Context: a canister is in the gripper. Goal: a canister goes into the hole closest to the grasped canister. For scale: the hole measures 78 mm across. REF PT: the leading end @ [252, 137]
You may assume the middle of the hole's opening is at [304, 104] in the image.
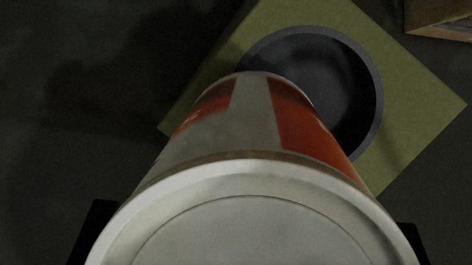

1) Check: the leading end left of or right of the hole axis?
left
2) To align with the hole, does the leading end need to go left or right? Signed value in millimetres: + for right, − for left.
28.6
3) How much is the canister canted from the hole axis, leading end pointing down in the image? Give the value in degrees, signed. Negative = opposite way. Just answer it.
1
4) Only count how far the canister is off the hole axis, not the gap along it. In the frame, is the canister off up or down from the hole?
down
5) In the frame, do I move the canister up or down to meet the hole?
up
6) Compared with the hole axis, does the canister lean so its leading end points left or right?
left
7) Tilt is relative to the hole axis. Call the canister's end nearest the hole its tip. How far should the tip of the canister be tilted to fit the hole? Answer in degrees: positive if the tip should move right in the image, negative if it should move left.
+2°
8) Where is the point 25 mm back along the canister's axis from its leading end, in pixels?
[252, 148]
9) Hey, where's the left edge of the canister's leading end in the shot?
[185, 136]
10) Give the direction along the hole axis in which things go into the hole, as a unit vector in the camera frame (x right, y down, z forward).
[0.06, -0.24, 0.97]
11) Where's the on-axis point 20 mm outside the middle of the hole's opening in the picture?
[307, 111]
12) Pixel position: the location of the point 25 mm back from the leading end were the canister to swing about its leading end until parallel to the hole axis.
[251, 149]
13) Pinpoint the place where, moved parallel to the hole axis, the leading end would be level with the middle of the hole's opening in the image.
[252, 136]
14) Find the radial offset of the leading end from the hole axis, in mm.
34.3
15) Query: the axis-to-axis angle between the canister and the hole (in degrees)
2
